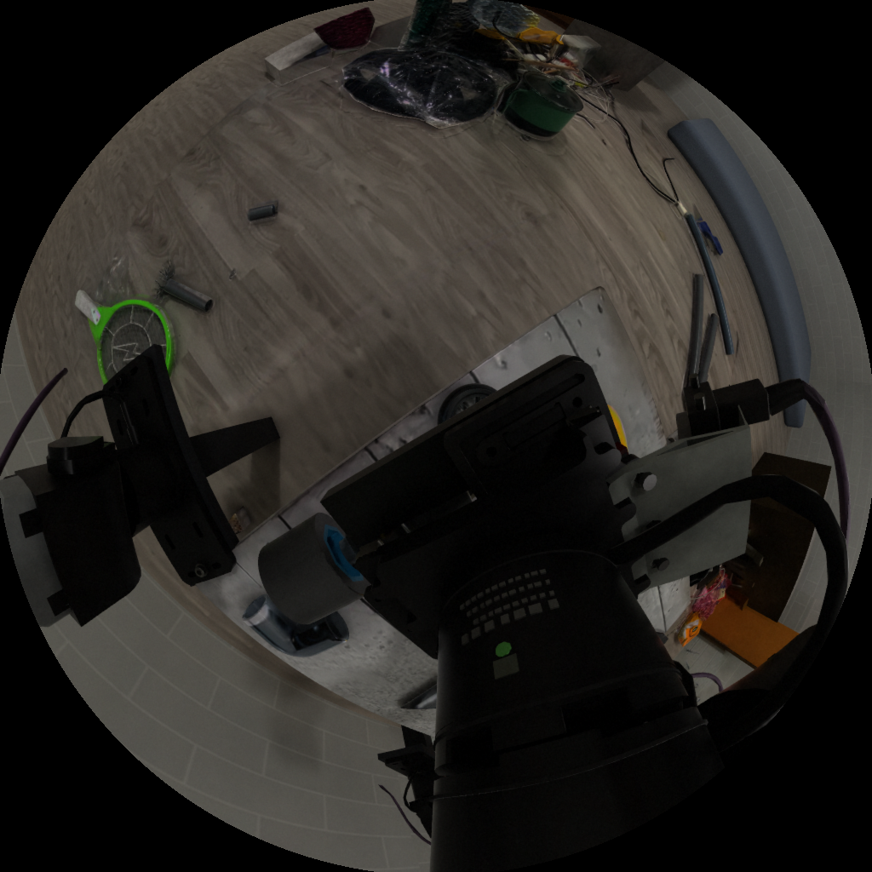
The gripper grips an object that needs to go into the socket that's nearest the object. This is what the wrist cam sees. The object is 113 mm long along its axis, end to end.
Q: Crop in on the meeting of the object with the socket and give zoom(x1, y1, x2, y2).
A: zoom(300, 470, 420, 590)
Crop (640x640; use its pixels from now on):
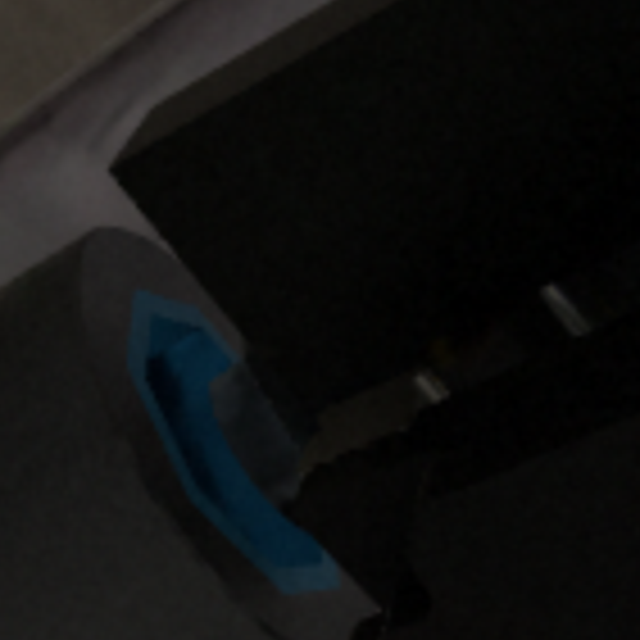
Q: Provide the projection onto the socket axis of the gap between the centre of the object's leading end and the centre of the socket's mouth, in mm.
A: 2.4
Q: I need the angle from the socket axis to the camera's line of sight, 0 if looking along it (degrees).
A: 70.5
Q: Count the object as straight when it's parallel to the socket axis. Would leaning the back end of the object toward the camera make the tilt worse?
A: No
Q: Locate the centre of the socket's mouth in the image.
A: x=236, y=441
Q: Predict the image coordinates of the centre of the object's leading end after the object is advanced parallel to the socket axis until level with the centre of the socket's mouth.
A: x=253, y=467
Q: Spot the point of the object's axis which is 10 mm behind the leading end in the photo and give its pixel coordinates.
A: x=341, y=407
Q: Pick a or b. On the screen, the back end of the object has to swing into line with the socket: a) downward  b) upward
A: a
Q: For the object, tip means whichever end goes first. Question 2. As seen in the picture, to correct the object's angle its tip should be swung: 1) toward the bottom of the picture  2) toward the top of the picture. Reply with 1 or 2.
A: 2
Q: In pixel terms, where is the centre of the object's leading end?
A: x=270, y=457
